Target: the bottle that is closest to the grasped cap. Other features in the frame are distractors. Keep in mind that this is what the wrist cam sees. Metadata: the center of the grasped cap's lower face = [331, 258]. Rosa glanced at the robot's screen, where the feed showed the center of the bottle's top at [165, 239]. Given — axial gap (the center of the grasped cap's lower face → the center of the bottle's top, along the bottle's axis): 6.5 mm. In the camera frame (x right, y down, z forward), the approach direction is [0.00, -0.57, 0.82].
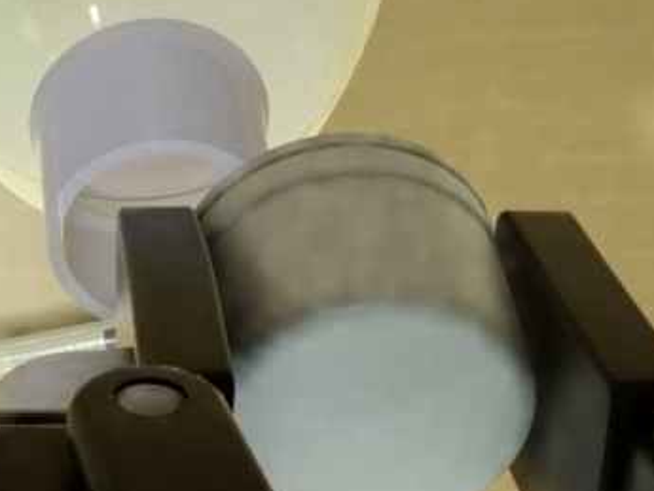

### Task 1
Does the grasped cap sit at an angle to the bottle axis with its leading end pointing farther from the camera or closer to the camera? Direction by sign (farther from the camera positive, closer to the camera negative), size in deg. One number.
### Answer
-1

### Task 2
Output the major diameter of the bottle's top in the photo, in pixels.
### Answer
237 px

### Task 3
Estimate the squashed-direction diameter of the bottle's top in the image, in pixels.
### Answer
191 px

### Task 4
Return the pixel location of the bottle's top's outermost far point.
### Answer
[184, 331]

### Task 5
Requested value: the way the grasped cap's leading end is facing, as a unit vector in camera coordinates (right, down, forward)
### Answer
[0.01, -0.58, 0.82]

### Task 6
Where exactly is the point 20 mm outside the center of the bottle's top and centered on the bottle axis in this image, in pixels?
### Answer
[178, 364]

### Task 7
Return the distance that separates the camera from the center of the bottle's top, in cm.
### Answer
17.8 cm

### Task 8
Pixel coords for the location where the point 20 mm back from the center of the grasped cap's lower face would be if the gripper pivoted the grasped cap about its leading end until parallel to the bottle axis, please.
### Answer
[363, 390]

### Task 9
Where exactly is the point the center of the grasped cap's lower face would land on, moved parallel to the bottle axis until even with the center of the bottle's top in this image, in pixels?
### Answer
[322, 221]
